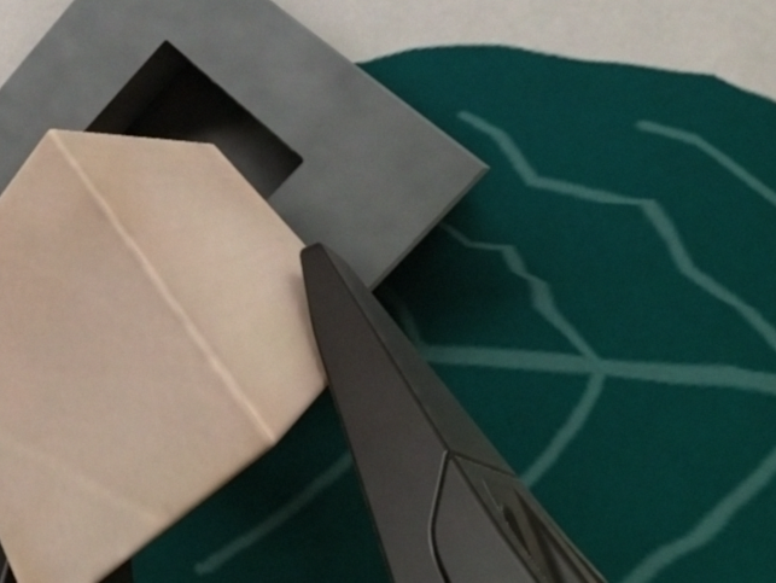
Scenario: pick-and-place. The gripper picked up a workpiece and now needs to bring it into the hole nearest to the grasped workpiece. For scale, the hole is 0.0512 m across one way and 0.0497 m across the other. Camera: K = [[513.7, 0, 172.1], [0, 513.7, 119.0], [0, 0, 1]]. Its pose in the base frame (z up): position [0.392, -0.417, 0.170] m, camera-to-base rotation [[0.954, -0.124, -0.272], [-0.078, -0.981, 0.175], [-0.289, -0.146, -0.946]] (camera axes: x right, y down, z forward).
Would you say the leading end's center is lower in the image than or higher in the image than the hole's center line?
lower
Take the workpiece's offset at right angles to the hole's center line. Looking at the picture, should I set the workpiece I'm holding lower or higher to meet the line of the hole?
higher
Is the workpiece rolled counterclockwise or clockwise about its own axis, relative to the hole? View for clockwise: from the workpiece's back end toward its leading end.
clockwise
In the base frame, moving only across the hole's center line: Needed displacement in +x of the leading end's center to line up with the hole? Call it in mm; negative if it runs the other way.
-12.9
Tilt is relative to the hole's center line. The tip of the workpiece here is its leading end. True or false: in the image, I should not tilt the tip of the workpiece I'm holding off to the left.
False
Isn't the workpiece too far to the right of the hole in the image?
Yes
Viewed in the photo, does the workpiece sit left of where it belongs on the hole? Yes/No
No
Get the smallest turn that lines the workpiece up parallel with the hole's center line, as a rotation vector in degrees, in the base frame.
[-2, 17, 0]
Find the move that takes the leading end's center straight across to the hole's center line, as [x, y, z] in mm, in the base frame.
[-12.9, 32.0, 0.0]
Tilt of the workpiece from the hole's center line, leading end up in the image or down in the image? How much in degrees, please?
3° up
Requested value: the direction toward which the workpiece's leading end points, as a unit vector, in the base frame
[0.28, 0.03, -0.96]
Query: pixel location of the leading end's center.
(214, 296)
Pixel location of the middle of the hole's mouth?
(168, 164)
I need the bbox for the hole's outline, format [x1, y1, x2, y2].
[51, 37, 305, 302]
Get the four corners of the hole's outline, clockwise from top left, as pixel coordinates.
(164, 37), (305, 159), (173, 302), (51, 168)
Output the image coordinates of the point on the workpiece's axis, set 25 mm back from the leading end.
(148, 325)
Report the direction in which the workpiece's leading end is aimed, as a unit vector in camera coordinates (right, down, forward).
[0.55, 0.08, 0.83]
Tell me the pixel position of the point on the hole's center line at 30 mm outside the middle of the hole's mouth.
(127, 155)
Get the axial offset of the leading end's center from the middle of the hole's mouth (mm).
15.4
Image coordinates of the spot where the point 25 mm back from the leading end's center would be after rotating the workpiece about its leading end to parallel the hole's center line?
(184, 322)
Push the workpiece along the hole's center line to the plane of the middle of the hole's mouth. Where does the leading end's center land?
(227, 285)
